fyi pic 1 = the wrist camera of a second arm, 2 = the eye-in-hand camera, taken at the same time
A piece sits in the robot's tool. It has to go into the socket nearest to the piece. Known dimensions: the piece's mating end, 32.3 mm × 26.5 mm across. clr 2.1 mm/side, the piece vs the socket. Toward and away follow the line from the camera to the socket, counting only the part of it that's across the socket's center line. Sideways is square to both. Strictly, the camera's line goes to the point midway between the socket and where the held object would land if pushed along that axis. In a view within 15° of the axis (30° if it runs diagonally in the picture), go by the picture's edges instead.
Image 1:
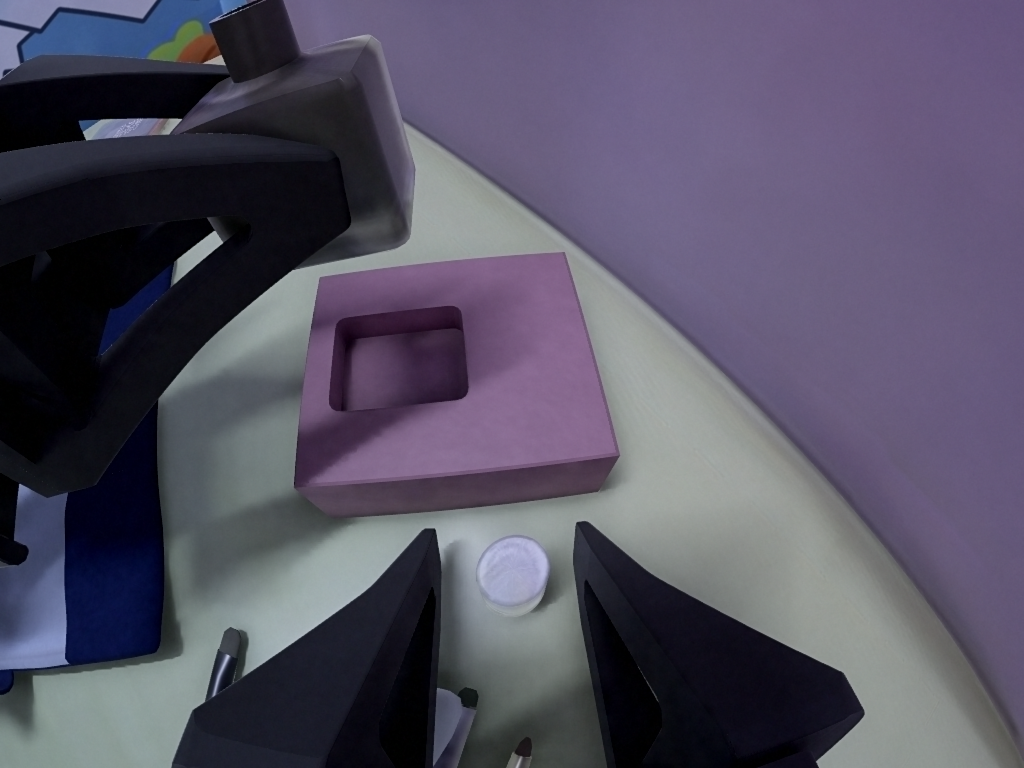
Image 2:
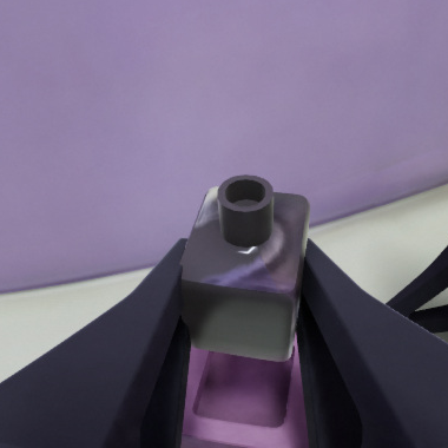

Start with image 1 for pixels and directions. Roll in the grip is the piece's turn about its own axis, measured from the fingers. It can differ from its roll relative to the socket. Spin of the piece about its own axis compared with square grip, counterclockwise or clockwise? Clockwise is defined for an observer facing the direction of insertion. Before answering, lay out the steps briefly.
Across its bottom, its midline runs from (261, 237) to (414, 204)
Square in the fingers, that would run from (258, 248) to (413, 194)
So it's rolled about 12° clockwise
Answer: Clockwise
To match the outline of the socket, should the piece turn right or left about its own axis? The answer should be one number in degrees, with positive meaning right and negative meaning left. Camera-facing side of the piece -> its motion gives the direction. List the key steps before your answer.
Across its bottom, its midline runs from (261, 237) to (414, 204)
Matched to the socket, that would run from (260, 238) to (414, 203)
So it's rolled about 1° left
Answer: 1
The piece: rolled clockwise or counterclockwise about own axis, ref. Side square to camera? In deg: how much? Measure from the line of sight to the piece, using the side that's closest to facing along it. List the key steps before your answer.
Across its bottom, its midline runs from (261, 237) to (414, 204)
Square to the camera, that would run from (258, 257) to (409, 187)
So it's rolled about 23° clockwise
Answer: Clockwise, 23 deg
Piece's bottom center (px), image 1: (333, 220)
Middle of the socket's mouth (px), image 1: (396, 355)
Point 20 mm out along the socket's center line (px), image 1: (381, 306)
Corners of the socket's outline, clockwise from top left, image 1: (336, 318), (461, 304), (469, 399), (327, 413)
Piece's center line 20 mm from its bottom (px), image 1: (297, 131)
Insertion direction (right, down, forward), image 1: [-0.02, 0.52, 0.86]
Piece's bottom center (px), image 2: (249, 307)
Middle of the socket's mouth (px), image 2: (246, 378)
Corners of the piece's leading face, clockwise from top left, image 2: (215, 257), (304, 269), (289, 366), (185, 348)
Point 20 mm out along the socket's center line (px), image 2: (247, 348)
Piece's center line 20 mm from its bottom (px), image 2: (250, 261)
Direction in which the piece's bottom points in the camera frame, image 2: [0.01, 0.86, 0.52]
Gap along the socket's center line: 46.5 mm
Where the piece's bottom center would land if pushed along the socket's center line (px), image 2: (245, 388)
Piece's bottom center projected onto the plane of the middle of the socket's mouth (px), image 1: (381, 358)
